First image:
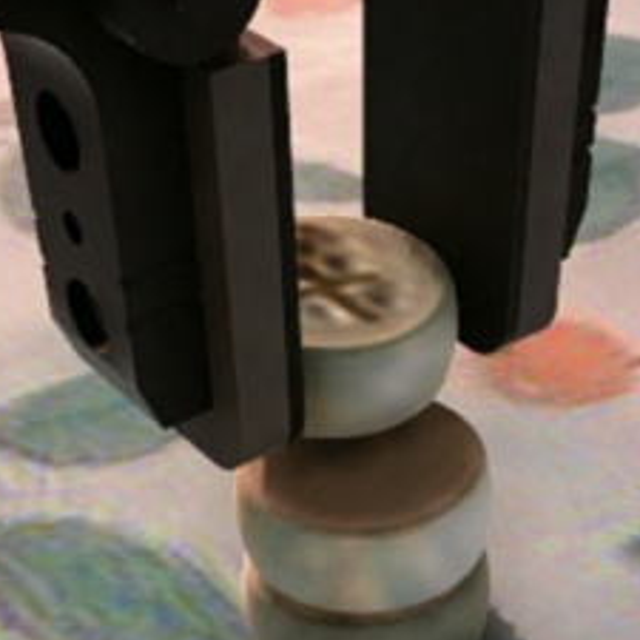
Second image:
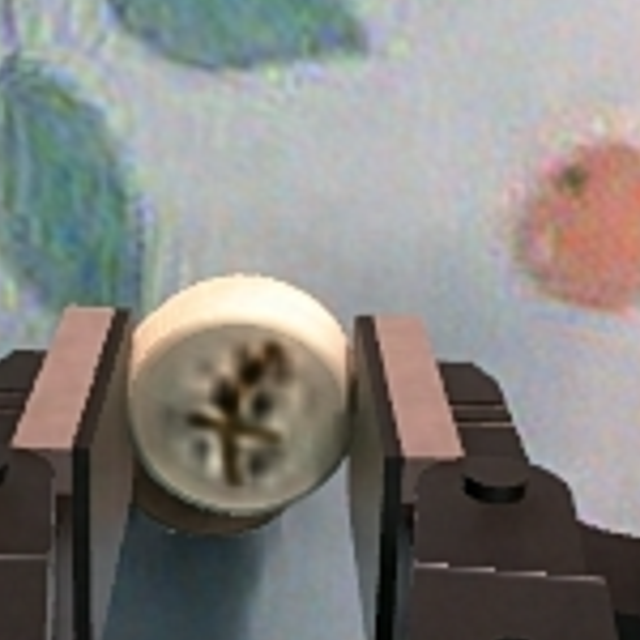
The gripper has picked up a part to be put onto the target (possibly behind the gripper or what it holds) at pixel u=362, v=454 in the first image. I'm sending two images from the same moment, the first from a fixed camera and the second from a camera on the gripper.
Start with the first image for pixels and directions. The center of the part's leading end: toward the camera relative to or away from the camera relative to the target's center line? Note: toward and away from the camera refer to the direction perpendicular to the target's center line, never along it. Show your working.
The first image: leading end at [326, 364], target at [362, 454]
The second image: leading end at [243, 373], target at [209, 446]
Let g be the gap along the axis, d the offset away from the first image's camera, and s the offset to the right in the first image
s ≈ -3.0 mm
In the first image it looks 8.9 mm out along the axis: 0.8 g + 0.6 d + 0.01 s = 8.9
In the second image it looks -8.3 mm out along the axis: 0.42 g - 0.79 d + 0.44 s = -8.3
Solving: g = 3.2 mm, d = 10.6 mm
So: away

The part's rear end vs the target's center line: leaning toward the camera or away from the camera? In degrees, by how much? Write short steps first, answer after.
Leading end at [326, 364]
10 mm back along its center line: [327, 278]
If it were straight, that would be at [320, 274]
The difference has a component of 3.7 px toward the camera
At about 5.56 px/mm, that's 3.7 / 5.56 = 0.7 mm
Its rear end leans asin(0.7 / 10) = 4° that way, so its leading end points away from the camera
So: toward, 4 degrees

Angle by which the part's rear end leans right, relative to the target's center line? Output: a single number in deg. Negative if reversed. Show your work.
Leading end at [326, 364]
10 mm back along its center line: [327, 278]
If it were straight, that would be at [320, 274]
The difference has a component of 6.9 px right
At about 10.73 px/mm, that's 6.9 / 10.73 = 0.6 mm
Its rear end leans asin(0.6 / 10) = 3° that way, so its leading end points left
So: 3

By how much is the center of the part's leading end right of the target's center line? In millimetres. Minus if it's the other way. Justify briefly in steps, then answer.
Leading end at [326, 364], target at [362, 454]
Gap along the axis ≈ 3.2 mm
Pushed straight on, it lands at [327, 392]
Its miss has a component of 30.9 px left
Scale that way ≈ 10.35 px/mm
Offset = 30.9 / 10.35 = 3.0 mm
So: -3.0
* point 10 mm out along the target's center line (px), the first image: [358, 365]
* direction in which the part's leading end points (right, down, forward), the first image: [-0.06, 0.70, 0.71]
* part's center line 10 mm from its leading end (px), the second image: [240, 418]
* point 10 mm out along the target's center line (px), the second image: [203, 486]
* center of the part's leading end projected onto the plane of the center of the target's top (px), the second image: [244, 361]

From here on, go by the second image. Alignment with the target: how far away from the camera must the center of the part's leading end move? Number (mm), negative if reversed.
10.6

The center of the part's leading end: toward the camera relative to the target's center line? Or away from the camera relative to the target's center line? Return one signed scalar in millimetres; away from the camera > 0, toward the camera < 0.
-10.6
